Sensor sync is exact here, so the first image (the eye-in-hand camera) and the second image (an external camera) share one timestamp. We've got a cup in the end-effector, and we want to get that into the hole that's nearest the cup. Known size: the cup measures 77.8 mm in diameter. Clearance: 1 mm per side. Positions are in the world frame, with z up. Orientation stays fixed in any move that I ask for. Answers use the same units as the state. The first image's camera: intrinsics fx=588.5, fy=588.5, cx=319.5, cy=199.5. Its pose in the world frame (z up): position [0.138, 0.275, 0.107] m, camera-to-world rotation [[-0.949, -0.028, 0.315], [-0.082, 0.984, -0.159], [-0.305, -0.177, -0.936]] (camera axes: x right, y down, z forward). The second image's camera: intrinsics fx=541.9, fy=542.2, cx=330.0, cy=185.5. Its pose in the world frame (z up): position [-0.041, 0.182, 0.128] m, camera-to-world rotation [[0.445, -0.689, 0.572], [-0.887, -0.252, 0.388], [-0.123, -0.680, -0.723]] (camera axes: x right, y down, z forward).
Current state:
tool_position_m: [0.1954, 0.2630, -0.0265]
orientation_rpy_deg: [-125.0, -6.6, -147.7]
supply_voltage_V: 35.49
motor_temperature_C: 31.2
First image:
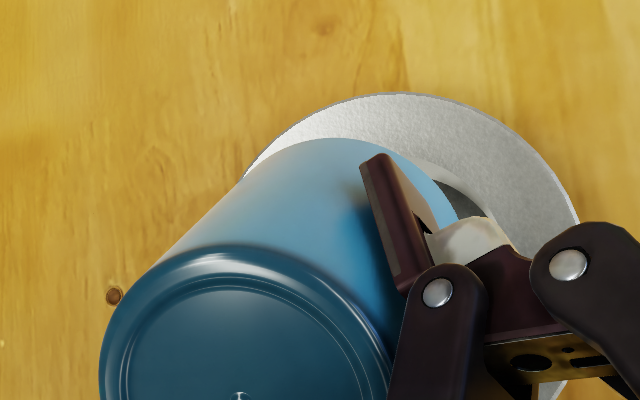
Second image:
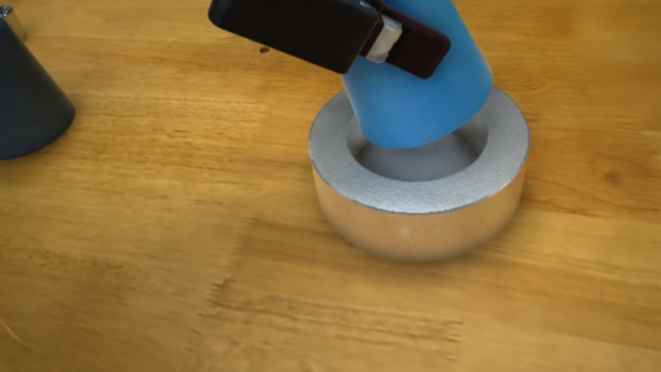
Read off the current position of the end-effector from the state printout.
[0.1954, 0.2630, -0.0265]
